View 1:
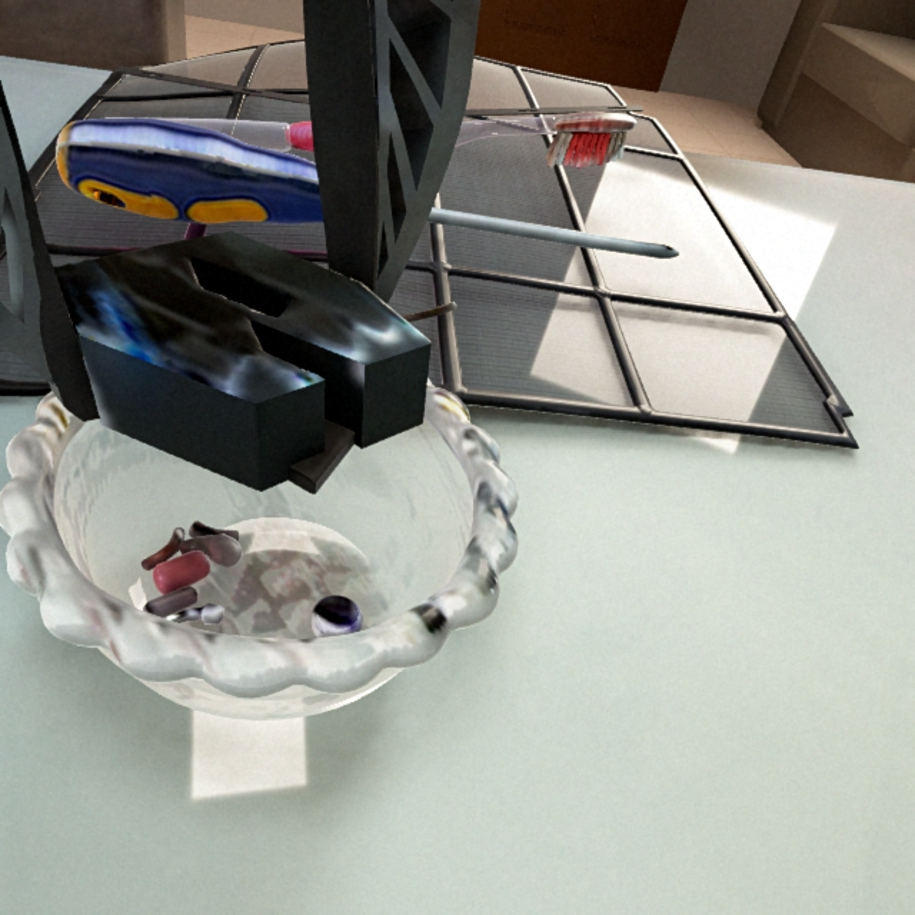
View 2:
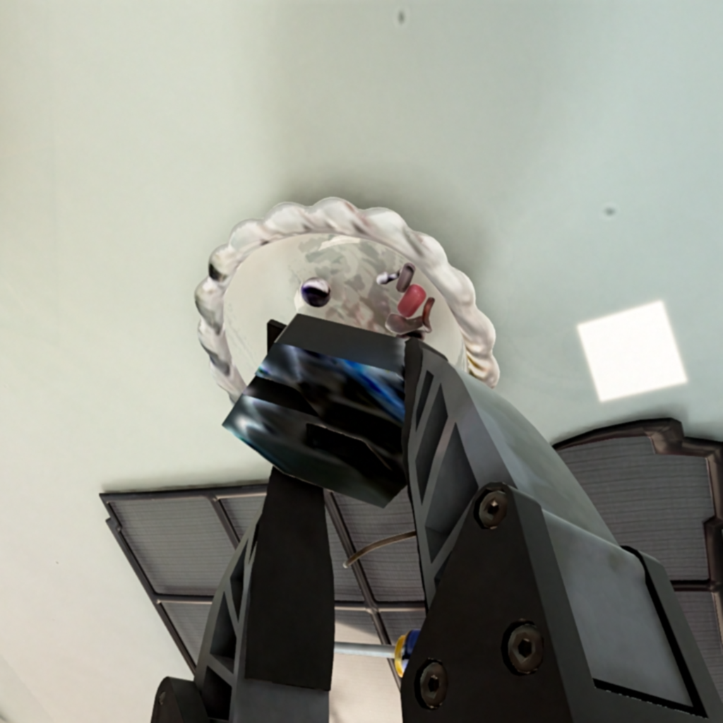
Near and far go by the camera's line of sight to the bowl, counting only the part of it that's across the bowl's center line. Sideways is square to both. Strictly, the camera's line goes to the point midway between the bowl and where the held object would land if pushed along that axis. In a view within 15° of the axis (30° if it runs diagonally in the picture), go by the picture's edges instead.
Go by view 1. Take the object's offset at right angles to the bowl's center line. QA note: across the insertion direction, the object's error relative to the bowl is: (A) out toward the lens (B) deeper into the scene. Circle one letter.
B

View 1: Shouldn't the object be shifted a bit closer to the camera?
Yes

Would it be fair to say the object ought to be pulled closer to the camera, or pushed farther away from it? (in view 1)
pulled

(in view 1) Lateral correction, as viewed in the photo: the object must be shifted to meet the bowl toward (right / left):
Right

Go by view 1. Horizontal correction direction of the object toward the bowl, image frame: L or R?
R

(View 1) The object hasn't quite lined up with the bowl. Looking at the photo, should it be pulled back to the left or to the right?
It should be pulled back to the right.
